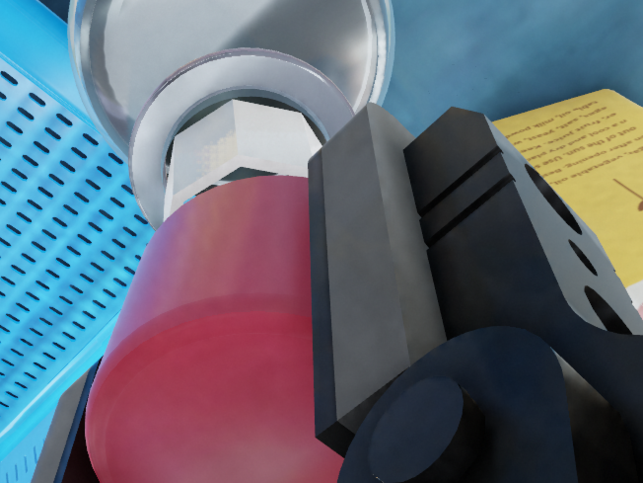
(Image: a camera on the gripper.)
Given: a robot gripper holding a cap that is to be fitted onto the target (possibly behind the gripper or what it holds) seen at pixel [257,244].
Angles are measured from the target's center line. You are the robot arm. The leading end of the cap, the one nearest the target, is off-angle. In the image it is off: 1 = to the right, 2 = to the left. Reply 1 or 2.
1
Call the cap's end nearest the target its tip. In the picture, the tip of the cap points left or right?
right
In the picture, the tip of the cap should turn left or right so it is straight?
left
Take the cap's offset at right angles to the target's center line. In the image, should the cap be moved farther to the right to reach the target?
No
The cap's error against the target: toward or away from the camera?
Toward
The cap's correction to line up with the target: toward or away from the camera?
Away
